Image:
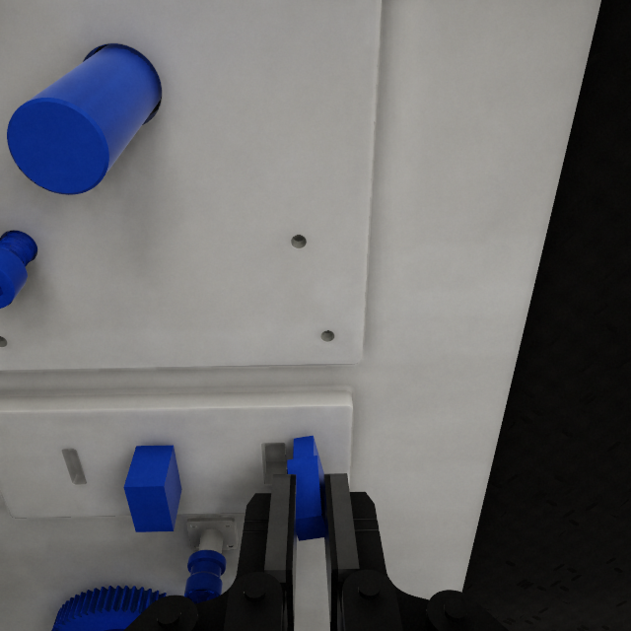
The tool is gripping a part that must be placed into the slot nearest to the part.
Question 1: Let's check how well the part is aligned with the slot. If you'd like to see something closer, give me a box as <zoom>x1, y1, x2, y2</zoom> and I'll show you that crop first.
<zoom>230, 400, 430, 600</zoom>
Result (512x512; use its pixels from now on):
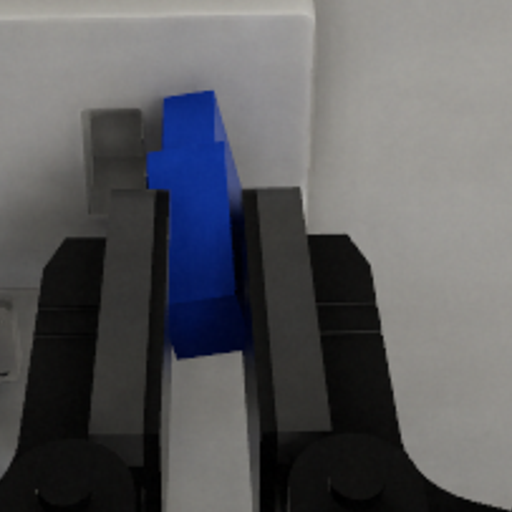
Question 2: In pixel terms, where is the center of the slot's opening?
(114, 164)
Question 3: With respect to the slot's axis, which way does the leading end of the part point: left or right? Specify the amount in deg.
right, 0.5°
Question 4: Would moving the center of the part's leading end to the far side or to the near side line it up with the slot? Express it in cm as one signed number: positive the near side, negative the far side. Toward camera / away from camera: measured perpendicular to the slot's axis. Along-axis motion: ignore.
-0.54
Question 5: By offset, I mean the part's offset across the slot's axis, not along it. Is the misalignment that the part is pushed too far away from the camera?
No
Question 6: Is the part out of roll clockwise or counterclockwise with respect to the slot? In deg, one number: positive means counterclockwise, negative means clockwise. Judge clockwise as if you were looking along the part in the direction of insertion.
+11.5
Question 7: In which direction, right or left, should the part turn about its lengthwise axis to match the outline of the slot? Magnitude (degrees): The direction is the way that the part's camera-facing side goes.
right, 11.5°
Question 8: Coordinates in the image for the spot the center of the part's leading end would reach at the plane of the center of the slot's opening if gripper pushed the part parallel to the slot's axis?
(203, 134)
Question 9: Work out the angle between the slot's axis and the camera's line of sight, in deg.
48.0°
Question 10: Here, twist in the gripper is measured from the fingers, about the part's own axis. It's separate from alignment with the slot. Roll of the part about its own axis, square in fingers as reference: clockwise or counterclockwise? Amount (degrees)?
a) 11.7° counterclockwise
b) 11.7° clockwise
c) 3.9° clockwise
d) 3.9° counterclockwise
a
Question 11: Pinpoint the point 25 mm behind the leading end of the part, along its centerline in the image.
(205, 314)
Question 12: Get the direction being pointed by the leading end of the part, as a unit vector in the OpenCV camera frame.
[-0.02, -0.55, 0.83]
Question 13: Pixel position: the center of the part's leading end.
(203, 145)
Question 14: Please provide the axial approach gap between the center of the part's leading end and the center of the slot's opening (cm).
0.18 cm
